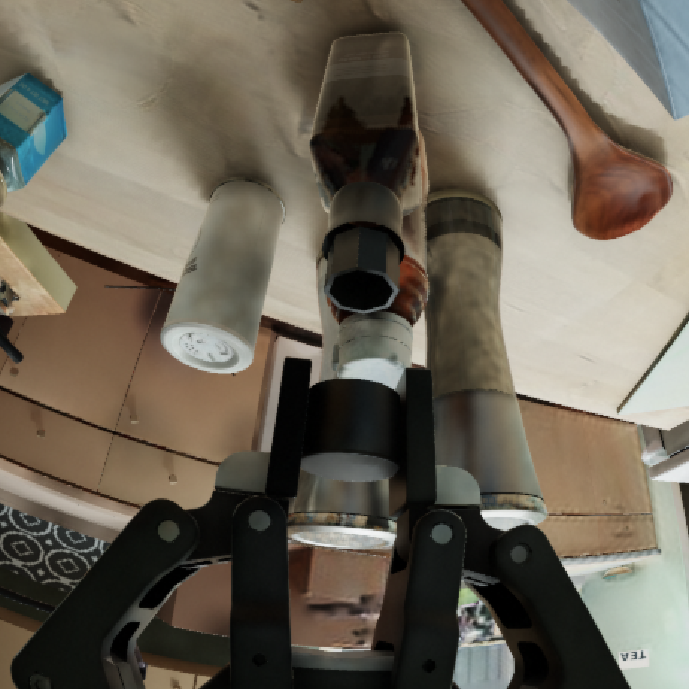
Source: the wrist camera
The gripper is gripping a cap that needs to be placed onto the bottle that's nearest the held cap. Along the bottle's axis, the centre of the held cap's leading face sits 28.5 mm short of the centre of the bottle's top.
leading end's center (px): (353, 399)
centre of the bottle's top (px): (360, 291)
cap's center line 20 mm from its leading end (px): (348, 468)
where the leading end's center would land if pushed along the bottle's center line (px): (359, 315)
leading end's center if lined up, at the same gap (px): (354, 379)
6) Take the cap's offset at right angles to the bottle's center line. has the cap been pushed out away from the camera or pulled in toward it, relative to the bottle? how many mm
pushed out away from the camera, 12.0 mm
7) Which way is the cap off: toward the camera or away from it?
Away from the camera, 12.0 mm.
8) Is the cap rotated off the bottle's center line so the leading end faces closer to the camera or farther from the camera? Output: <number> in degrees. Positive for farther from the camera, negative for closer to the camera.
-1
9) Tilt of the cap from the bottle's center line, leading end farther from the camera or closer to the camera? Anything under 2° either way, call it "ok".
ok
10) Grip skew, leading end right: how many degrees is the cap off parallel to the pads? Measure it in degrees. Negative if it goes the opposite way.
+1
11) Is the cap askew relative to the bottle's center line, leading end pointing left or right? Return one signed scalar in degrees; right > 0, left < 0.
0
